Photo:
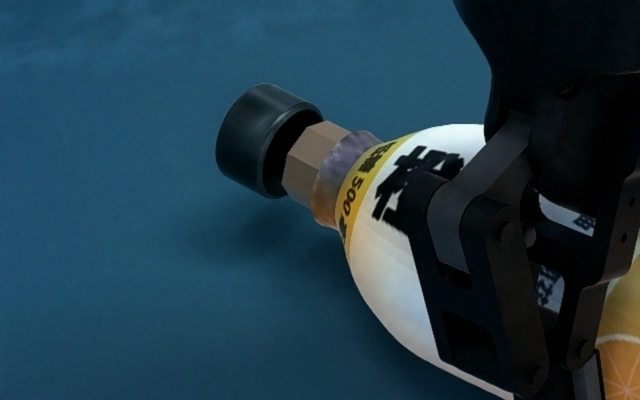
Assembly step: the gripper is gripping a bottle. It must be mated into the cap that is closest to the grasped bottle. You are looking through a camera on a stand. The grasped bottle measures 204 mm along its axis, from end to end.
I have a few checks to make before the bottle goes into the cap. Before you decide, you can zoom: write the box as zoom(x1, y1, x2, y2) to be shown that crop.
zoom(180, 70, 380, 270)
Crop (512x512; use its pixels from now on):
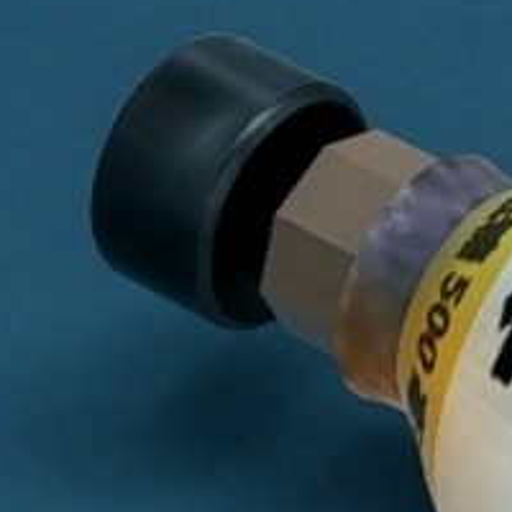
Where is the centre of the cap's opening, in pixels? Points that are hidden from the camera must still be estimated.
(289,212)
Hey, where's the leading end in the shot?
(331,230)
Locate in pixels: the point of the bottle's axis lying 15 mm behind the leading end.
(436,284)
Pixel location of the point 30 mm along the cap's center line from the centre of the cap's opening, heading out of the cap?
(500,321)
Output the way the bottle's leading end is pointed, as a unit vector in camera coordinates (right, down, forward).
[-0.76, -0.40, 0.50]
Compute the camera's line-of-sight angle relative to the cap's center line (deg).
59
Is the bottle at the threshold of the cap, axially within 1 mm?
No
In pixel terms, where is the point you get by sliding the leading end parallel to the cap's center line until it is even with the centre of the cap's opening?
(299,213)
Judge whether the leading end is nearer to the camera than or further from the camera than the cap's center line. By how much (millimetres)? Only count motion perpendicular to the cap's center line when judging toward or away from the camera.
2.1 mm further
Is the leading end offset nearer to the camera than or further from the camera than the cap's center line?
Further
